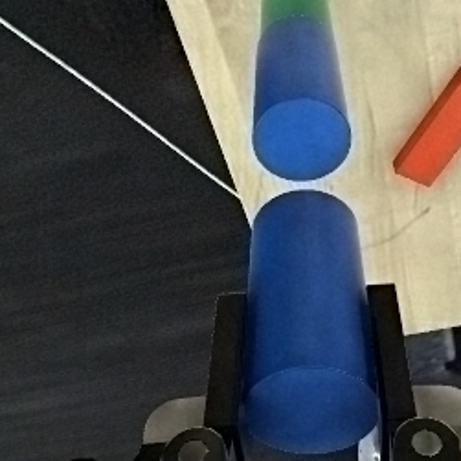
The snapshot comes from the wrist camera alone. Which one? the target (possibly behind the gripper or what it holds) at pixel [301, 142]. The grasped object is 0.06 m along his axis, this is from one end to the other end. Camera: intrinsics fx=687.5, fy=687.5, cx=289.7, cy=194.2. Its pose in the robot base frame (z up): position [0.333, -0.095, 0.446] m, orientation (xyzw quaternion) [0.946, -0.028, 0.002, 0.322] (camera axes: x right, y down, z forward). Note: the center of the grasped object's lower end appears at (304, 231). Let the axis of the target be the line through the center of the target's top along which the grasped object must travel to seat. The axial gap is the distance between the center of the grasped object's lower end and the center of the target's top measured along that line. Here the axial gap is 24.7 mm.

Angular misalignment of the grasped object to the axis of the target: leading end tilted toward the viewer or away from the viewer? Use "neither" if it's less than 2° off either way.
neither
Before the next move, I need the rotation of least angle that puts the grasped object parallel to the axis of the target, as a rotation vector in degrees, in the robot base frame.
[1, 1, 0]
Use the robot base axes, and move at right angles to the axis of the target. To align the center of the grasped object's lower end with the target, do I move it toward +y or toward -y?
+y
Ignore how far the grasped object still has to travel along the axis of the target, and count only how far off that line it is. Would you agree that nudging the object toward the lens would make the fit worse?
No
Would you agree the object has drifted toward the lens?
No
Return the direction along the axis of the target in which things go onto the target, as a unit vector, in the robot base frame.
[0.00, 0.00, -1.00]
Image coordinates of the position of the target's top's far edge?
(304, 182)
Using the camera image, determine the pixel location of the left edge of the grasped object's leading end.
(252, 233)
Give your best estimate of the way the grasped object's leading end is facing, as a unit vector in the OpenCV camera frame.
[-0.01, -0.59, 0.80]
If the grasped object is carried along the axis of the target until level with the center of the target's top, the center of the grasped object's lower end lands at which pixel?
(301, 178)
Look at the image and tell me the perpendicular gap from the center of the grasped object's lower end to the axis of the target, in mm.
13.2 mm
